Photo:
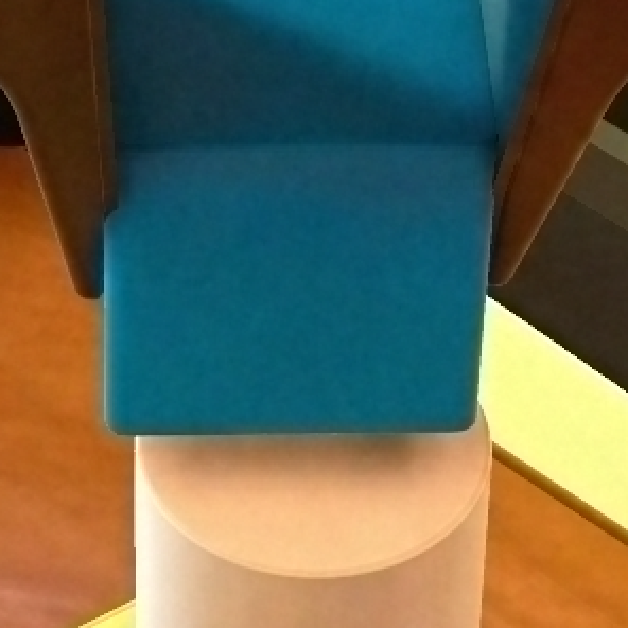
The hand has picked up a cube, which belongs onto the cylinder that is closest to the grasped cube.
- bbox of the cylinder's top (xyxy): [135, 313, 491, 574]
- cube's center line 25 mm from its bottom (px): [291, 69]
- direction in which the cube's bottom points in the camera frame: [-0.04, 0.75, 0.65]
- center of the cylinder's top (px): [313, 440]
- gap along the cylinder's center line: 5 mm
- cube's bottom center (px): [285, 316]

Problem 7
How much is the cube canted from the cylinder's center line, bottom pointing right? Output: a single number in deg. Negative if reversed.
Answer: 0
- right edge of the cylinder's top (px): [493, 445]
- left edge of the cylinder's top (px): [133, 435]
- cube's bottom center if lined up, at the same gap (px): [315, 393]

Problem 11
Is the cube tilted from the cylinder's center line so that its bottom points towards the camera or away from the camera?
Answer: towards

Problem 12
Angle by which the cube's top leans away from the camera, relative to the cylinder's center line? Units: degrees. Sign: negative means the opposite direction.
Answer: 5

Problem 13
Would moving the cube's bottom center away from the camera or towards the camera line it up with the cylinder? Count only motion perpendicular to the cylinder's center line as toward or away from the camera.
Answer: towards

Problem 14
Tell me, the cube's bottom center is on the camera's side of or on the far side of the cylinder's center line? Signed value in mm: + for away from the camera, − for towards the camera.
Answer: 8
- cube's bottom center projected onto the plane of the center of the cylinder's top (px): [284, 363]
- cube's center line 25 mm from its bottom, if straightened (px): [291, 87]
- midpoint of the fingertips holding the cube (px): [304, 264]

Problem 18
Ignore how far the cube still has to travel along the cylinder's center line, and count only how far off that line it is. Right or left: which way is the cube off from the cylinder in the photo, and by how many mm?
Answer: Left, 3 mm

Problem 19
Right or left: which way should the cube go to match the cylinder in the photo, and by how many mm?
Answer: Right, 3 mm
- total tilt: 5°
